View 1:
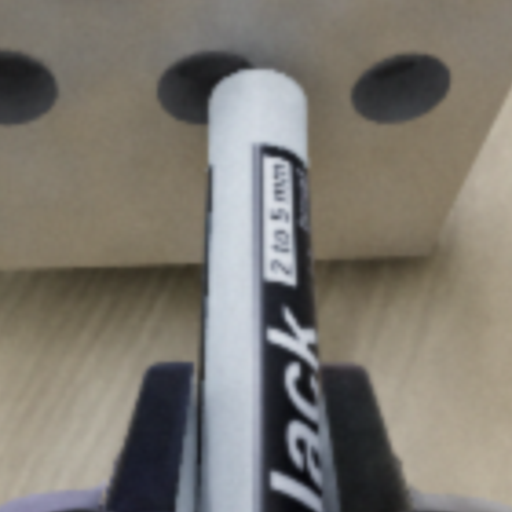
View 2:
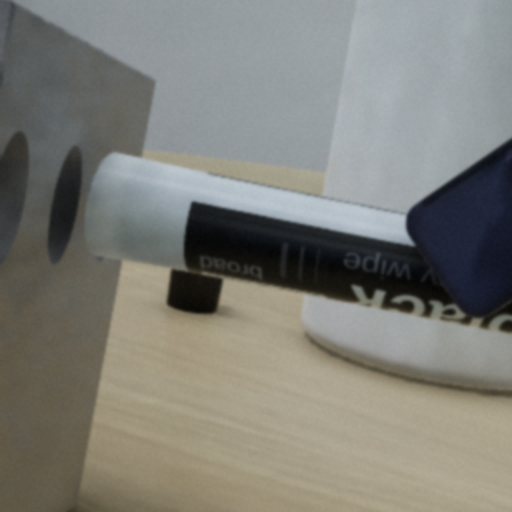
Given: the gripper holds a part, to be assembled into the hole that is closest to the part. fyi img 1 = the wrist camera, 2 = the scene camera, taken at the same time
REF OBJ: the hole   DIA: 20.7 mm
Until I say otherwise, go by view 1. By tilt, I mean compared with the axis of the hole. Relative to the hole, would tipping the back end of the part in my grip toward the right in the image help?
Yes
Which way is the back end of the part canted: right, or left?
It's canted left.
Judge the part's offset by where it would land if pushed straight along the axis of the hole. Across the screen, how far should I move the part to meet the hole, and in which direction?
9.0 mm to the left
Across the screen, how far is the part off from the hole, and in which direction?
9.0 mm to the right
